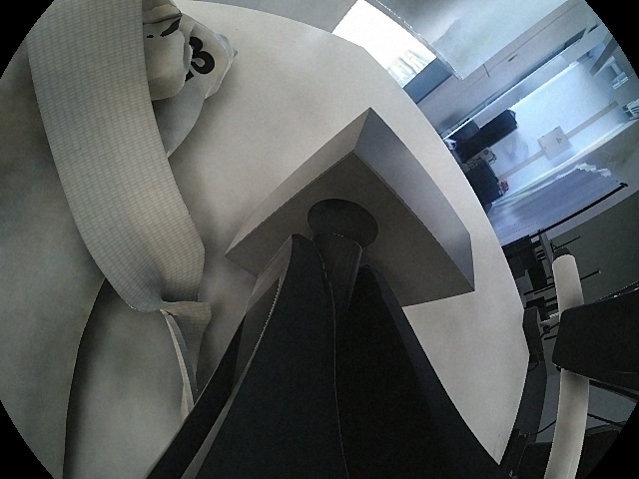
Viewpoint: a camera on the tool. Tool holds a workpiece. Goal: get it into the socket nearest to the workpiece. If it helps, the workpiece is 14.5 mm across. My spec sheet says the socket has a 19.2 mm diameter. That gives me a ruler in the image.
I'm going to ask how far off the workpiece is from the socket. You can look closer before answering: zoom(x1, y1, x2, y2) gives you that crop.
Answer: zoom(280, 180, 410, 310)
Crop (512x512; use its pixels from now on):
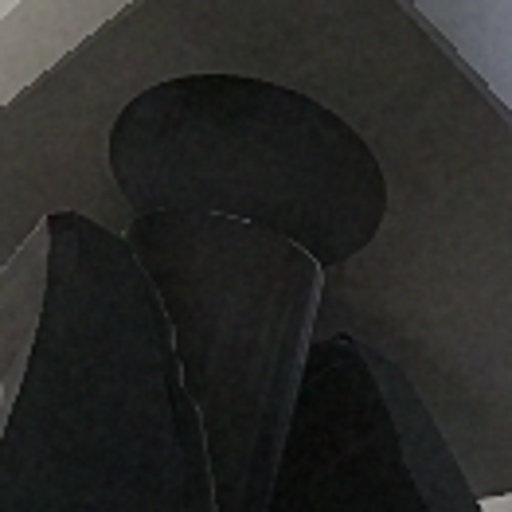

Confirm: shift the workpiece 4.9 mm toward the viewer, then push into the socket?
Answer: Not yet. Tilt the workpiece's tail end 3° to the left and 11° toward the viewer, pivoting on its leading end. Then make that move, and slide it straight in.

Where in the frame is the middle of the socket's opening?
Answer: (244, 183)

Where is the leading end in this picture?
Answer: (223, 260)

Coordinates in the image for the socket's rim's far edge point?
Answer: (219, 262)

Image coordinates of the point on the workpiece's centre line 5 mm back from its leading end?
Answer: (205, 325)

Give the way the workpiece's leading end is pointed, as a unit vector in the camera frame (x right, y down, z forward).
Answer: [0.27, -0.87, 0.42]

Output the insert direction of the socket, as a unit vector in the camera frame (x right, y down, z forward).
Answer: [0.29, -0.76, 0.58]

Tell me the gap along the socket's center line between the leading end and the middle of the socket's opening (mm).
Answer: 3.1

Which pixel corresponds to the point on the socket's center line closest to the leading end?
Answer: (233, 217)

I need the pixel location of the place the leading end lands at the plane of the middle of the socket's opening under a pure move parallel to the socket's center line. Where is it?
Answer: (234, 227)

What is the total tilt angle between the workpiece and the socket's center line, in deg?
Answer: 12
